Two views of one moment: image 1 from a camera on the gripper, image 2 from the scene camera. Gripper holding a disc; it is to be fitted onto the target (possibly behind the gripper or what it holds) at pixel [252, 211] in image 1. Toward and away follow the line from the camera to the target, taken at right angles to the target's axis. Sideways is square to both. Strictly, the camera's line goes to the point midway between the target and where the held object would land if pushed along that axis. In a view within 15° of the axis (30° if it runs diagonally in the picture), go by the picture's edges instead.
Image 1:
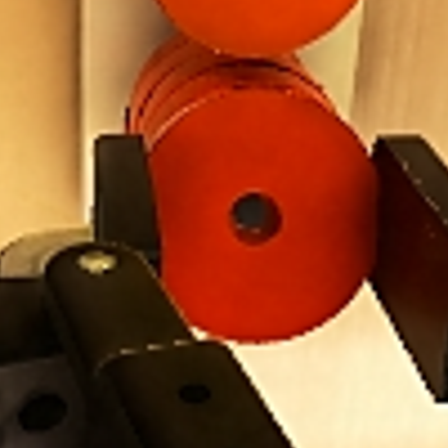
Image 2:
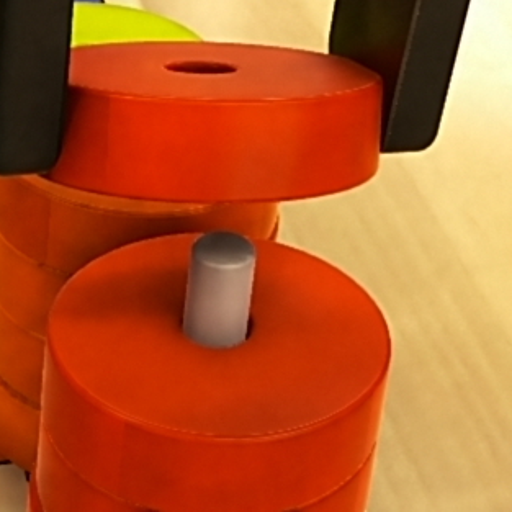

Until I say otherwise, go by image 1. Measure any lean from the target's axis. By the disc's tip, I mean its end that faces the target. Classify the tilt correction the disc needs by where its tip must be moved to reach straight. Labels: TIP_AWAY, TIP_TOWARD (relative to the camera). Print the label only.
TIP_TOWARD
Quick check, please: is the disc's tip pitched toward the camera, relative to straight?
No
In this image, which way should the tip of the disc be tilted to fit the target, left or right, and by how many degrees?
Right, 8 degrees
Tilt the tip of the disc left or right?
Right
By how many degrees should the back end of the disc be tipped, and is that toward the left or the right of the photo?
8°, toward the left.
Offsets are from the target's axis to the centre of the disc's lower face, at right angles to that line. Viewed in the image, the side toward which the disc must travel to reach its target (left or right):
Right
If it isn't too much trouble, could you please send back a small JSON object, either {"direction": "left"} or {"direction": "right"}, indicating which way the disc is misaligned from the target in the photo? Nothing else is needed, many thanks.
{"direction": "left"}
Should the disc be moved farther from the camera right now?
Yes
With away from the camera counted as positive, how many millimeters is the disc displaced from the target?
-3.9 mm
